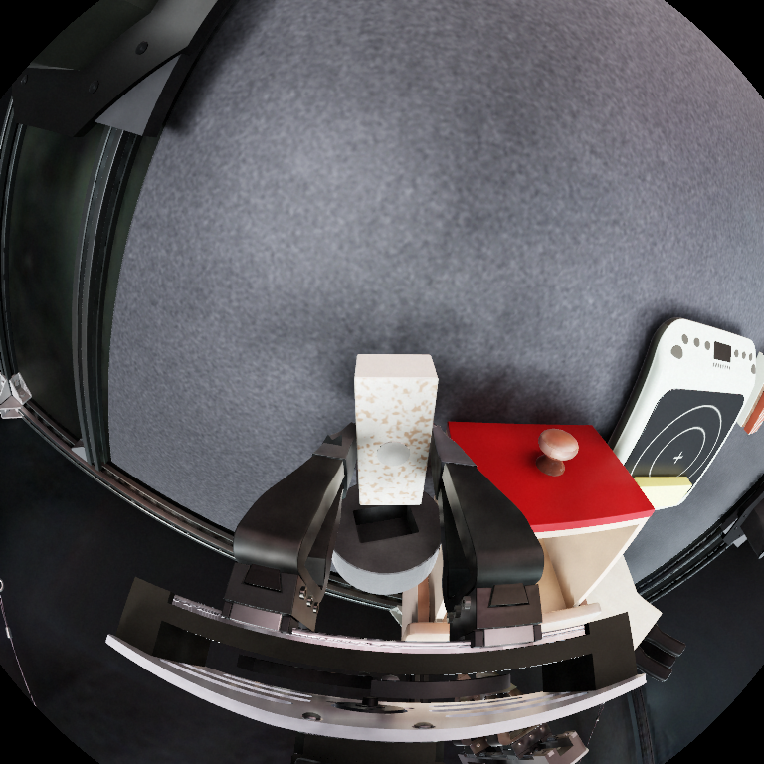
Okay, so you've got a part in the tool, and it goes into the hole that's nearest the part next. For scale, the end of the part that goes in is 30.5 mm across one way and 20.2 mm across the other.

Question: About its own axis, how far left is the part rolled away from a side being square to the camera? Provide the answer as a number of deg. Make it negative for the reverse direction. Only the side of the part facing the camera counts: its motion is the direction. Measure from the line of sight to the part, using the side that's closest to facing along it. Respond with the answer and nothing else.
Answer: -3.9
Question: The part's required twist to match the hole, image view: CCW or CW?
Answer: CCW
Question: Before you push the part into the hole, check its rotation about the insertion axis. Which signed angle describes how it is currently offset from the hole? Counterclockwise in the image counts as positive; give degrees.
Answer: -12.3°
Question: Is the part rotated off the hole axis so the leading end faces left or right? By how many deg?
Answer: 0.2° right
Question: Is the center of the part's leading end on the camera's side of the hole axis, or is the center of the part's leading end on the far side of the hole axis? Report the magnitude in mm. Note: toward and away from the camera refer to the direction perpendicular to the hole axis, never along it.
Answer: 2.8 mm to the far side
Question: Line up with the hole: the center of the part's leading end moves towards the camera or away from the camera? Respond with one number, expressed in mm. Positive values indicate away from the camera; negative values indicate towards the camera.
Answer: -2.8
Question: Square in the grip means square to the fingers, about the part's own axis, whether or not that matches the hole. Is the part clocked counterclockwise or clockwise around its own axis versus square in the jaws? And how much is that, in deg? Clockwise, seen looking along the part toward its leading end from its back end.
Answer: 4.6° counterclockwise
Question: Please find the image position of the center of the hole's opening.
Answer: (385, 521)
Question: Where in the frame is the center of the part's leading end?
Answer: (389, 490)
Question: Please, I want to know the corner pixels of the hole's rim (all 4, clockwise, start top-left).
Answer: (352, 510), (407, 501), (419, 532), (359, 543)
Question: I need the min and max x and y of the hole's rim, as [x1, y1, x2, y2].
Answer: [352, 501, 419, 543]
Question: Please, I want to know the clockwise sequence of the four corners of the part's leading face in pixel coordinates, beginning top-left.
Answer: (361, 476), (417, 476), (421, 505), (359, 505)
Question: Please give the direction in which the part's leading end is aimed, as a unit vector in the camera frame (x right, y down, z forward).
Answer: [-0.01, 0.86, 0.51]
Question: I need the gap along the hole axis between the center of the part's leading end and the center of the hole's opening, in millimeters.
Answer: 24.8
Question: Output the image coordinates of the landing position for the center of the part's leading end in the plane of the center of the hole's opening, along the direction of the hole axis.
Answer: (388, 517)
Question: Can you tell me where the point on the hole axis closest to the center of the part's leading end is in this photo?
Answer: (386, 494)
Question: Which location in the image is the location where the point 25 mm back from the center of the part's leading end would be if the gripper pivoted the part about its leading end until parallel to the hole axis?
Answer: (391, 456)
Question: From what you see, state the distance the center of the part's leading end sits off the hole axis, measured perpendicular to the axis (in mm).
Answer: 3.3
